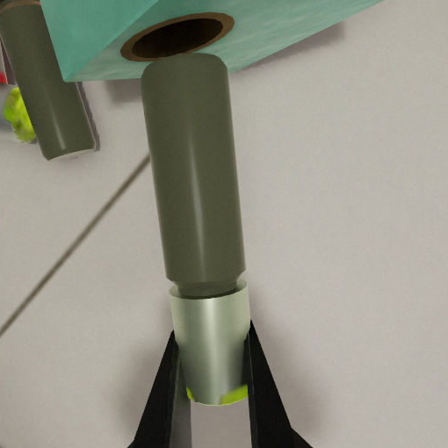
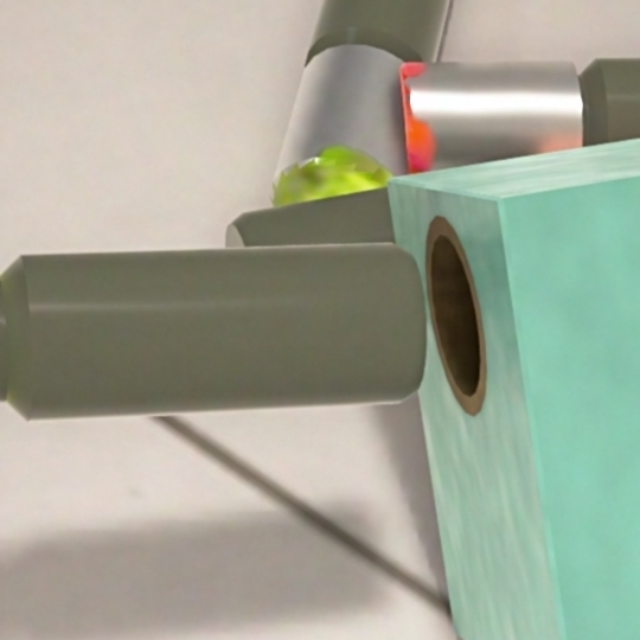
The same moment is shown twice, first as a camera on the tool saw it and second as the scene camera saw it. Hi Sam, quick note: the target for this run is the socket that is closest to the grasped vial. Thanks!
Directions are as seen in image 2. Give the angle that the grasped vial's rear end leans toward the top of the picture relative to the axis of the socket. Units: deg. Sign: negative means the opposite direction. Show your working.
Leading end at [410, 322]
30 mm back along its center line: [166, 332]
If it were straight, that would be at [170, 364]
The difference has a component of 32.3 px toward the top of the picture
At about 8.3 px/mm, that's 32.3 / 8.3 = 3.9 mm
Its rear end leans asin(3.9 / 30) = 7° that way, so its leading end points toward the bottom of the picture
Final answer: 7
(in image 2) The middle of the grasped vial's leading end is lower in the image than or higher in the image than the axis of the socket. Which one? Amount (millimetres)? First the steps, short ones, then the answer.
Leading end at [410, 322], socket at [455, 316]
Gap along the axis ≈ 5.8 mm
Pushed straight in, it lands at [455, 314]
Its miss has a component of 1.8 px toward the top of the picture
Scale that way ≈ 8.0 px/mm
Offset = 1.8 / 8.0 = 0.2 mm
Final answer: 0.2 mm higher
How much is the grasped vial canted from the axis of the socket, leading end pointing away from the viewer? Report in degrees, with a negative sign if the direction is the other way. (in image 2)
0
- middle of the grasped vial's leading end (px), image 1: [182, 68]
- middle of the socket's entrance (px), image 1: [177, 40]
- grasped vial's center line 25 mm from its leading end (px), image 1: [195, 181]
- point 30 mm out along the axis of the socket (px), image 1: [206, 175]
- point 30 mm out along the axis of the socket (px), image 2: [218, 358]
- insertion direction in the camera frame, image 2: [0.92, -0.18, 0.34]
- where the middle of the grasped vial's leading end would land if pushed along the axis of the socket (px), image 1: [176, 40]
